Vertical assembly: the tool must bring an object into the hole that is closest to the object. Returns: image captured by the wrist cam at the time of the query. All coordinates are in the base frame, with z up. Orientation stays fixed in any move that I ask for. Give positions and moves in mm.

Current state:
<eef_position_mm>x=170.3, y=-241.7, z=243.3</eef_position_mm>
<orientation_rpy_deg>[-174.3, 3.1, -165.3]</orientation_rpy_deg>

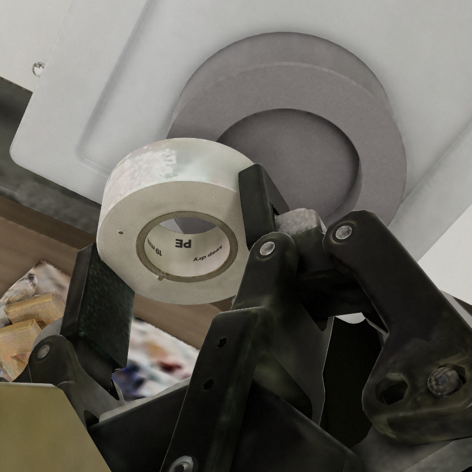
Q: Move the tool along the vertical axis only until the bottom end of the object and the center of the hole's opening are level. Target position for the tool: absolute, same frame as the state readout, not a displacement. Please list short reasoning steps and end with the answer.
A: Now at x=170.3, y=-241.7, z=243.3
Move by x=0.0, y=0.0, z=-30.0
x: 170.3 + 0.0 = 170.3
y: -241.7 + 0.0 = -241.7
z: 243.3 - 30.0 = 213.3
So: x=170.3, y=-241.7, z=213.3

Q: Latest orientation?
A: [-174.3, 3.1, -165.3]
